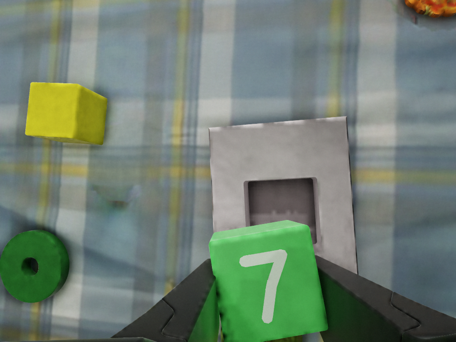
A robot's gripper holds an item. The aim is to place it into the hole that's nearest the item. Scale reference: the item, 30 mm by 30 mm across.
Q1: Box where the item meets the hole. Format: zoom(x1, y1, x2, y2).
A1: zoom(130, 102, 370, 342)
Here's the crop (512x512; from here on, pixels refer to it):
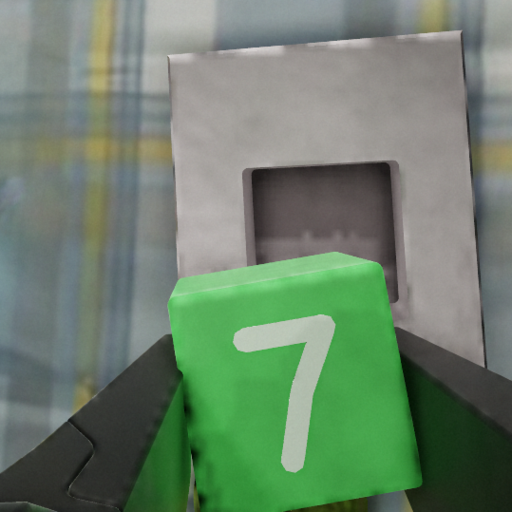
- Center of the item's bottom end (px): (272, 348)
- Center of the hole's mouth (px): (323, 242)
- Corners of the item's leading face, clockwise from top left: (175, 278), (339, 250), (371, 419), (203, 449)
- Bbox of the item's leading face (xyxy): [175, 250, 371, 449]
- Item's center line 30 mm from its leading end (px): (294, 392)
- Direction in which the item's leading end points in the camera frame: [0.00, 0.10, 0.99]
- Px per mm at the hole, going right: 5.0
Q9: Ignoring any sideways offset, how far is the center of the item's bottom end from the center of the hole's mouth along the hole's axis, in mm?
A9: Hard to tell when looking along the axis: roughly 14 to 28 mm. A look from the side would help.
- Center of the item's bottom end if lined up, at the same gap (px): (323, 251)
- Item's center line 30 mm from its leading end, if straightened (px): (255, 404)
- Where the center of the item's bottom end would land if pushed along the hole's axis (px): (278, 327)
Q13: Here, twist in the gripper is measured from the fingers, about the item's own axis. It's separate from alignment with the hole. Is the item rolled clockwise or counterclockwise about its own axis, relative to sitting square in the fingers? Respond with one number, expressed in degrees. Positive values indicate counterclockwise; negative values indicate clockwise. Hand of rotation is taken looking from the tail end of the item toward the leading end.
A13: 8
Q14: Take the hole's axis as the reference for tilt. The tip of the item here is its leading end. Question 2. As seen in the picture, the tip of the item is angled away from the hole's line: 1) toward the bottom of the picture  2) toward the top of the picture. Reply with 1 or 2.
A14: 1
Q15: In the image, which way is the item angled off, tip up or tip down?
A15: Tip down
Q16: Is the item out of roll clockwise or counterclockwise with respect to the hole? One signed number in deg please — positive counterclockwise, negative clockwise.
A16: 7
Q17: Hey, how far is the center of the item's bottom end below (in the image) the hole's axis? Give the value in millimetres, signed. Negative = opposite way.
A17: 17
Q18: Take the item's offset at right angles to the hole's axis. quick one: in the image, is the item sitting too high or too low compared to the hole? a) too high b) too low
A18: b
